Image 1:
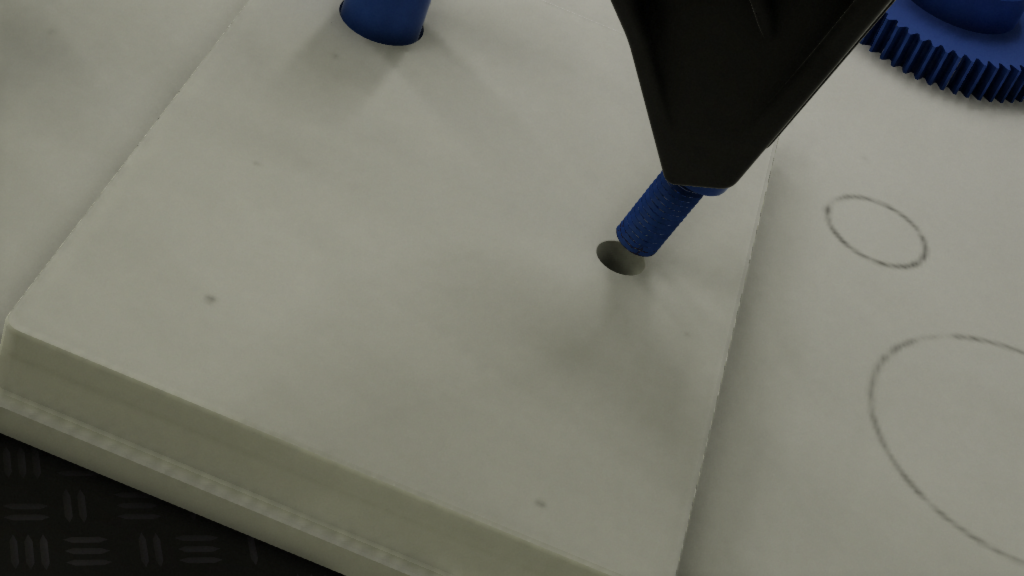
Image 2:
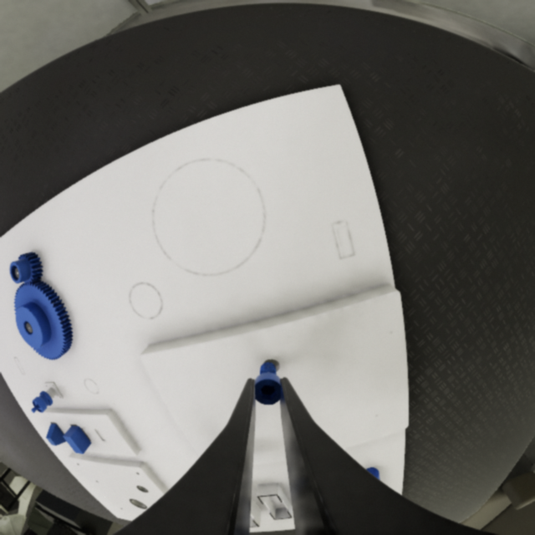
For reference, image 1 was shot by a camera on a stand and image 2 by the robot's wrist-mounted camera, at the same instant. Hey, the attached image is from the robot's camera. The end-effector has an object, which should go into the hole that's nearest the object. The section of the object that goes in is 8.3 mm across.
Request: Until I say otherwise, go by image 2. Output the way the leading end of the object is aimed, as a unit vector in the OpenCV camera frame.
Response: [0.01, 0.00, 1.00]
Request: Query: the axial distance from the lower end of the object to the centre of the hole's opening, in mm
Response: 4 mm
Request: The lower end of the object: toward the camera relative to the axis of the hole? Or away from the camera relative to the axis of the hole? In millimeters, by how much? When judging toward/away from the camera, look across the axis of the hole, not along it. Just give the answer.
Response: Toward, 1 mm
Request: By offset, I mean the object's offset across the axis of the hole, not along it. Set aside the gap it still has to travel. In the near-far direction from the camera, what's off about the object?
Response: It's too near the camera.
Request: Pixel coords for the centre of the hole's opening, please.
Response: [271, 366]
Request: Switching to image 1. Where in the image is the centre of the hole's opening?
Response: [621, 257]
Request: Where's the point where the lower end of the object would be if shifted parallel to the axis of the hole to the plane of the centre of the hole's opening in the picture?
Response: [628, 256]
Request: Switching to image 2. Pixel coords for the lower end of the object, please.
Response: [268, 368]
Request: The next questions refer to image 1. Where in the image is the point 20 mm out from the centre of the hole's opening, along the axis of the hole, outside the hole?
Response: [661, 170]
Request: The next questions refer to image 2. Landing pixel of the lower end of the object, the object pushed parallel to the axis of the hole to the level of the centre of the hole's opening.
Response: [268, 365]
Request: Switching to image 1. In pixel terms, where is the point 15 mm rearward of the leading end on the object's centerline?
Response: [680, 186]
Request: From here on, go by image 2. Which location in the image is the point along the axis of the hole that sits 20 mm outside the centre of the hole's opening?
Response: [270, 388]
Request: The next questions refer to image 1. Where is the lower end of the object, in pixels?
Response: [636, 239]
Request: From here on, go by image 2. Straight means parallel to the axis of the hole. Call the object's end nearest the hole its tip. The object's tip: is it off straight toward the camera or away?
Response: Away, by 12.1°.
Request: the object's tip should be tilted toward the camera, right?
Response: yes
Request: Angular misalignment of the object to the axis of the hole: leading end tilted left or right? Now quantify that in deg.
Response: Left, 1.0°
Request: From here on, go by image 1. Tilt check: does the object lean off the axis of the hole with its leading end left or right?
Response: Left
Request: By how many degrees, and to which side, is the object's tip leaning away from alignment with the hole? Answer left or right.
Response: 11.4 degrees, left
